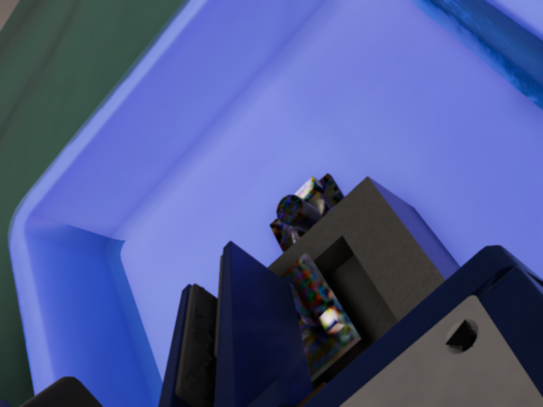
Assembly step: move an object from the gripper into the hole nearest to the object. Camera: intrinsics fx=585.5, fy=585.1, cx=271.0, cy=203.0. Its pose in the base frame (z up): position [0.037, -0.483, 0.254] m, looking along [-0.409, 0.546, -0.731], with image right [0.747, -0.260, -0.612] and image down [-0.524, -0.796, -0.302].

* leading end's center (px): [296, 329]
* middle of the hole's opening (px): [326, 316]
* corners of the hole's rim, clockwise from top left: [262, 305], [342, 235], [402, 328], [309, 402]
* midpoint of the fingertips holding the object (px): [236, 290]
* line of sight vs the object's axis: 38.5°
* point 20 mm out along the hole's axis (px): [292, 306]
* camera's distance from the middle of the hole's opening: 20.4 cm
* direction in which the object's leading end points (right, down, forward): [0.63, 0.33, 0.70]
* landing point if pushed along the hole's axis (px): [298, 329]
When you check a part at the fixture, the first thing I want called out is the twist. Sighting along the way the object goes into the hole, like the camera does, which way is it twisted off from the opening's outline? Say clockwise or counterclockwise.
counterclockwise
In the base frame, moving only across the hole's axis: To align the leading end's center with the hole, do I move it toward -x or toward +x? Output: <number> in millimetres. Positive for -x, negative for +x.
-12
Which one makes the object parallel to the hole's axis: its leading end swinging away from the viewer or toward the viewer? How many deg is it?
2.0° away
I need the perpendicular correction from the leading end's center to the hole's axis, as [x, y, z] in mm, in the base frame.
[12.1, -0.7, 0.0]
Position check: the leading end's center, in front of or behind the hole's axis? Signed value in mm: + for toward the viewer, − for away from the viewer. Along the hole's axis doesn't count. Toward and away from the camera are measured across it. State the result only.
-10
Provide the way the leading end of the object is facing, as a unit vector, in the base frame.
[0.01, -0.04, -1.00]
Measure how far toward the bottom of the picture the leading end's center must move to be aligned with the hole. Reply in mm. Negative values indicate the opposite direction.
-7
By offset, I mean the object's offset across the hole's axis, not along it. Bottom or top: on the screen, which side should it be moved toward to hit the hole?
top
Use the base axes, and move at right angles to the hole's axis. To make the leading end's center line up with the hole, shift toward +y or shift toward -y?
-y
